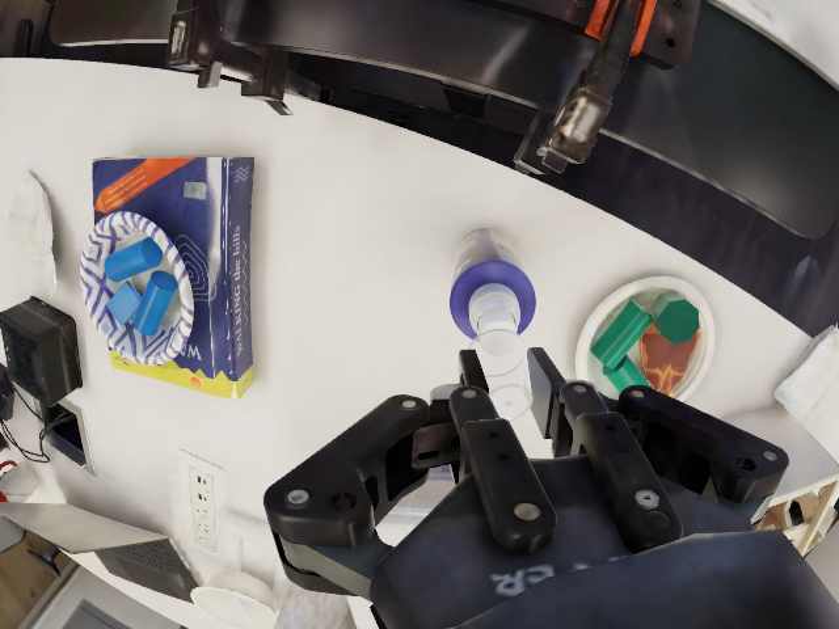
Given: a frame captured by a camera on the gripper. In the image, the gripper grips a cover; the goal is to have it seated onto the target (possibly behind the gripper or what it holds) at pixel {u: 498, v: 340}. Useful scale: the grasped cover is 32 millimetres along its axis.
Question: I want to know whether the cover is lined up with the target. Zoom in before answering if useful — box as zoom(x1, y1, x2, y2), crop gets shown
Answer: zoom(450, 300, 590, 440)
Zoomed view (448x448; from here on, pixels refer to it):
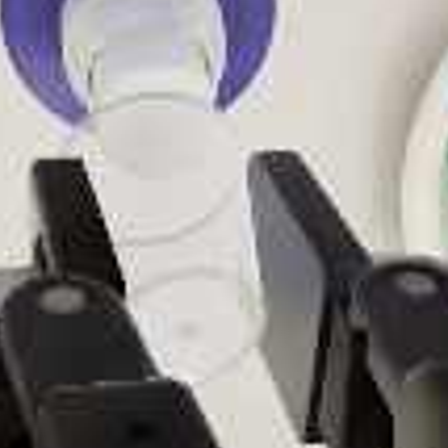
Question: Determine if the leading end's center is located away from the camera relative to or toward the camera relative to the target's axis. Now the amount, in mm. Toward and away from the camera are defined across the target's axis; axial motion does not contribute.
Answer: away, 0.3 mm
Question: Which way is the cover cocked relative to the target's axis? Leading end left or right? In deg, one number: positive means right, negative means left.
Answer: -4.1
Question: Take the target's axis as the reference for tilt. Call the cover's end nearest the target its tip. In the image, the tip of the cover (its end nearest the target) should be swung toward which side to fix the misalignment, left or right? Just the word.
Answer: right
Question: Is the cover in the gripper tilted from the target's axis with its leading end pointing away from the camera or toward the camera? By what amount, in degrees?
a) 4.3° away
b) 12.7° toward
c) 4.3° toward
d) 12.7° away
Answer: b
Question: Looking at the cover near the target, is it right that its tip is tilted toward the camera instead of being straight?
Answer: Yes
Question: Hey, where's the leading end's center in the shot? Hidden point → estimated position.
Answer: (149, 170)
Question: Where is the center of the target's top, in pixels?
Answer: (156, 127)
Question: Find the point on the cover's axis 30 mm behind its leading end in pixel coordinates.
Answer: (185, 322)
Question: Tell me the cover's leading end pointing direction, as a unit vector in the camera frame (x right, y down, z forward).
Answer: [0.00, -0.52, 0.85]
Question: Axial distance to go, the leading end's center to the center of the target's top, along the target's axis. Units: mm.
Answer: 13.1 mm
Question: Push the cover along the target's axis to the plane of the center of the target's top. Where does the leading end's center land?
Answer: (144, 131)
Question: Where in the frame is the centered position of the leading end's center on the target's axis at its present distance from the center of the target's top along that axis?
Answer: (162, 166)
